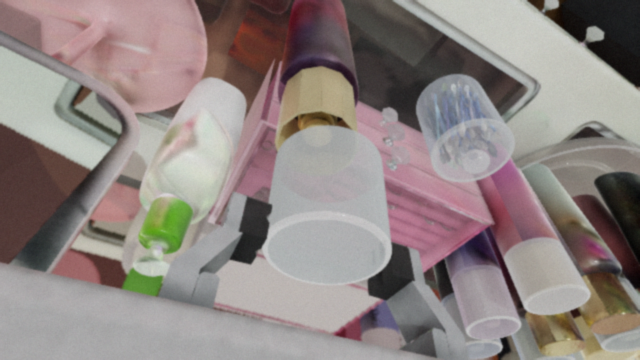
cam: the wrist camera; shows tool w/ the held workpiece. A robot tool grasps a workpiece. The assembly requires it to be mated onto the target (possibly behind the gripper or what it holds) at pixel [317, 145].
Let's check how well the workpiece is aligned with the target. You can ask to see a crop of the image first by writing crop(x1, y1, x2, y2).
crop(200, 10, 470, 280)
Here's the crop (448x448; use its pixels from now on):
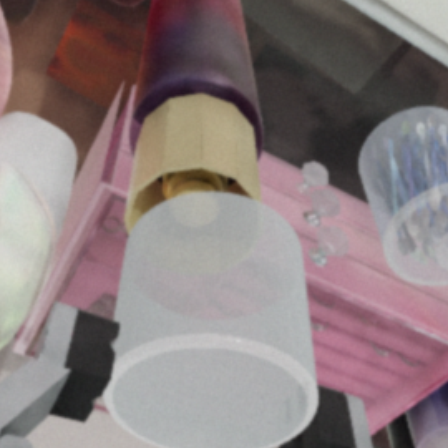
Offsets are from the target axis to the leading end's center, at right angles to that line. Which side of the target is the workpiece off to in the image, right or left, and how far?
Right, 5.5 mm
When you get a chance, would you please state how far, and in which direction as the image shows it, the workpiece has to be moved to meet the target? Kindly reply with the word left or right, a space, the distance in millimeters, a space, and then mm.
left 5.5 mm
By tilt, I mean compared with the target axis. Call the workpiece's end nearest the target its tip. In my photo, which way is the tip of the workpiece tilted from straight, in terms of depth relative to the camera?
Toward the camera
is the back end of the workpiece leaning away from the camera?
yes
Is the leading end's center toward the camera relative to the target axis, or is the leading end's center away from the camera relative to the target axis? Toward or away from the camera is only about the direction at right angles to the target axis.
Toward
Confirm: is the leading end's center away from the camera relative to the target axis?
No
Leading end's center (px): x=213, y=262
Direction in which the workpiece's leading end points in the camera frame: [0.05, -0.72, 0.69]
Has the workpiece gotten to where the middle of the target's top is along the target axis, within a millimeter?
No
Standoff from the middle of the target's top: 20.3 mm
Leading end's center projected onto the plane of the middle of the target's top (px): x=213, y=217
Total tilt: 3°
